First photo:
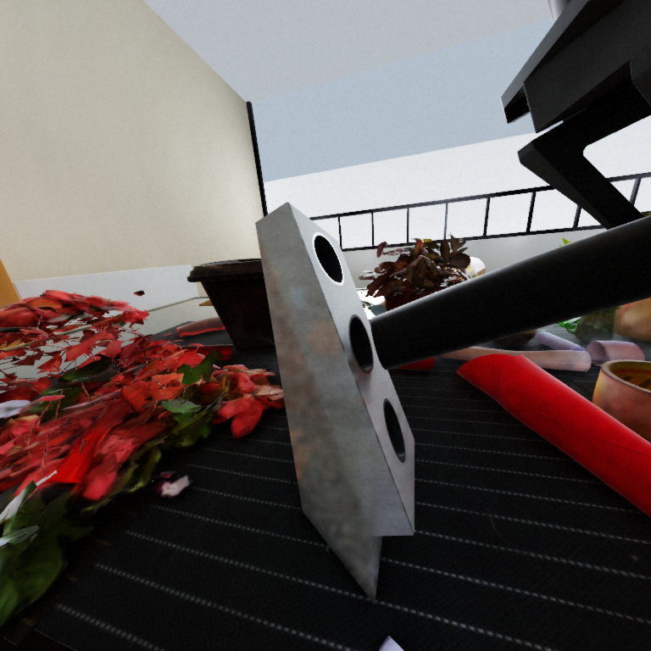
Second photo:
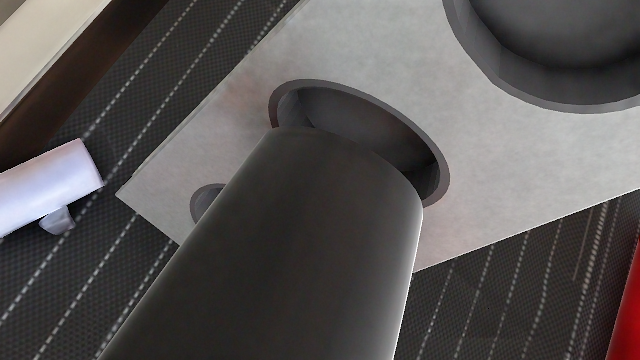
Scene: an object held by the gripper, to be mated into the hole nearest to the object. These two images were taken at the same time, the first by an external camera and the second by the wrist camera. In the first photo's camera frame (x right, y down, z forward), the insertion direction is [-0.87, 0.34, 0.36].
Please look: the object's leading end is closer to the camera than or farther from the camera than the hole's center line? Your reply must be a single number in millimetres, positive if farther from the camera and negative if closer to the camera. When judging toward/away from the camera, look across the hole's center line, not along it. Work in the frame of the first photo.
2
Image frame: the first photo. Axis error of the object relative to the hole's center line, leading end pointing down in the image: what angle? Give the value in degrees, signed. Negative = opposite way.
0
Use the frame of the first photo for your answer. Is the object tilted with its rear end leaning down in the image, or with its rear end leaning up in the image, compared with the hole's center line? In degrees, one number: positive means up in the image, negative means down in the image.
0
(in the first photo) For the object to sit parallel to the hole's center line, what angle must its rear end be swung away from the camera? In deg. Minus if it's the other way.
2
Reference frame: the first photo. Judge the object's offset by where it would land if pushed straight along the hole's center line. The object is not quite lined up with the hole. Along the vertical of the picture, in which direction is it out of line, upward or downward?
Downward
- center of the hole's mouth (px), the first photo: [361, 342]
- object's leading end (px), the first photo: [379, 342]
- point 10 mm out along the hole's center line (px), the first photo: [377, 336]
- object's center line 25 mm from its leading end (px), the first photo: [421, 328]
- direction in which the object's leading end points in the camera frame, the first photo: [-0.86, 0.34, 0.39]
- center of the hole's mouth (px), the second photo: [355, 149]
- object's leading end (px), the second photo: [341, 183]
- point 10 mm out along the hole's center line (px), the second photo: [345, 174]
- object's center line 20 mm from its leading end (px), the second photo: [314, 241]
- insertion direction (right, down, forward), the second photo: [0.30, -0.64, 0.71]
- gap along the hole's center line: 9 mm
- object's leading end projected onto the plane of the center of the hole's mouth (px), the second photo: [350, 160]
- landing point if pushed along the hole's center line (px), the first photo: [364, 347]
